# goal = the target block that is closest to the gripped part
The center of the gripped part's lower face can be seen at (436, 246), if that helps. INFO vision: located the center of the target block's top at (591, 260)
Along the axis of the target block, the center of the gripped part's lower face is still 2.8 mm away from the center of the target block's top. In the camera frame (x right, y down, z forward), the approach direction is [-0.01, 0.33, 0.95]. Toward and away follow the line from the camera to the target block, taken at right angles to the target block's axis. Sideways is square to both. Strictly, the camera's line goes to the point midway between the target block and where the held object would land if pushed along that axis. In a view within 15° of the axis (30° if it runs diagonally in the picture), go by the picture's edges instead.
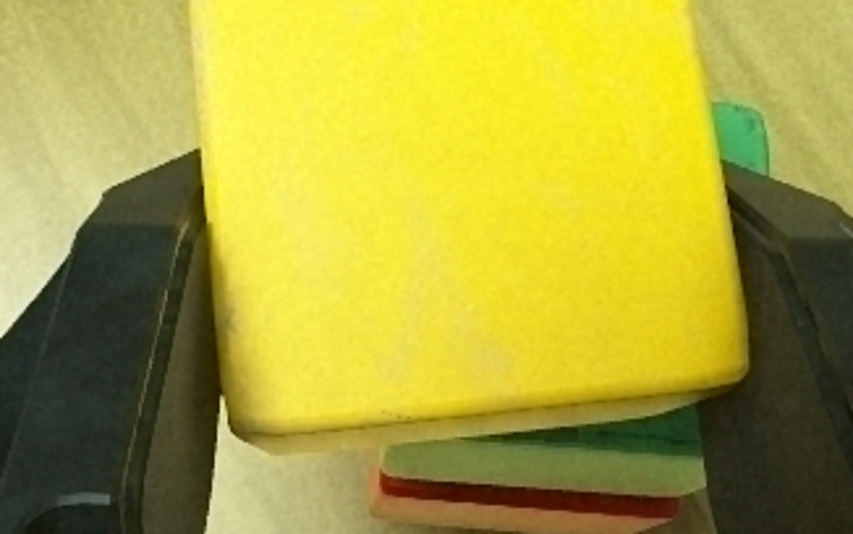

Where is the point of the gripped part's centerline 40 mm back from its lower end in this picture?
(459, 151)

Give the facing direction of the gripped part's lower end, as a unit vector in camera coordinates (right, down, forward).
[0.04, 0.24, 0.97]

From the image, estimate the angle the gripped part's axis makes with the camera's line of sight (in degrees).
11 degrees

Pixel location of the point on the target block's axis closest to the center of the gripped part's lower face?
(596, 253)

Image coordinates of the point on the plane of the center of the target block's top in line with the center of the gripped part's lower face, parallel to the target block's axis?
(433, 253)

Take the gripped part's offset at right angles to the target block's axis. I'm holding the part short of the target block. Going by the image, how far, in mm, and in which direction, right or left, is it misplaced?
15.2 mm, left

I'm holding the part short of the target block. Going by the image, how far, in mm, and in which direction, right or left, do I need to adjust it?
15.2 mm, right

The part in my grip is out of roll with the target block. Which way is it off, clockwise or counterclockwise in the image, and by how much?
Counterclockwise, by 10°.

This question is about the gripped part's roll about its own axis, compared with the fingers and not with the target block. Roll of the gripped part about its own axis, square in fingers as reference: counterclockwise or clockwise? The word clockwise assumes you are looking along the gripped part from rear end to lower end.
counterclockwise

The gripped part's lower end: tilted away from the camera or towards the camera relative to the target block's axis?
away

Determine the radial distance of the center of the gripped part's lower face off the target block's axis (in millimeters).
17.1 mm
